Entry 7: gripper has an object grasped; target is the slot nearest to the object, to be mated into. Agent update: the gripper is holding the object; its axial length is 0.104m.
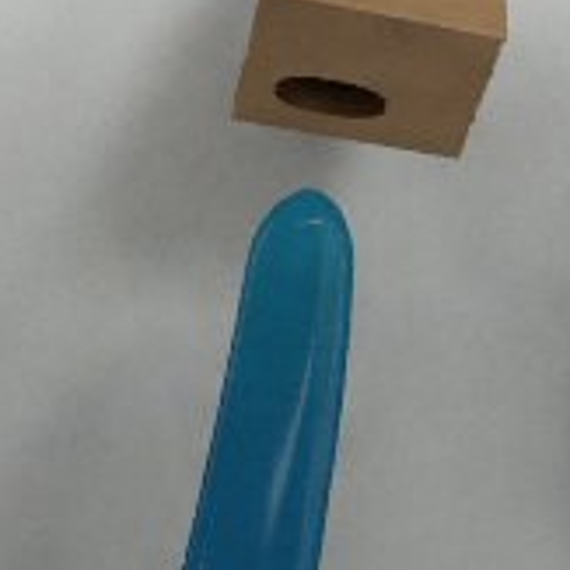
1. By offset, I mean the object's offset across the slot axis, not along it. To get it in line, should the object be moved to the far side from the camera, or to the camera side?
To the camera side, 3 mm.

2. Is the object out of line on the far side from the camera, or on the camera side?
On the far side from the camera, 3 mm.

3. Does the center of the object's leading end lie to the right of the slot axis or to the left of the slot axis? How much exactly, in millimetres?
0 mm

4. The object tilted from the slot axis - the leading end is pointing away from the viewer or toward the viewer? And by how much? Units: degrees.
toward, 5 degrees

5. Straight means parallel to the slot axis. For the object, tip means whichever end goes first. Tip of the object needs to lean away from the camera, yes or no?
Yes
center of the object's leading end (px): (311, 194)
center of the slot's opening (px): (331, 97)
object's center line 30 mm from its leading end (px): (267, 466)
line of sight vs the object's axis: 54 degrees
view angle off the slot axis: 44 degrees
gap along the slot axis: 13 mm
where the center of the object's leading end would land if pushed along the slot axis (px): (325, 116)
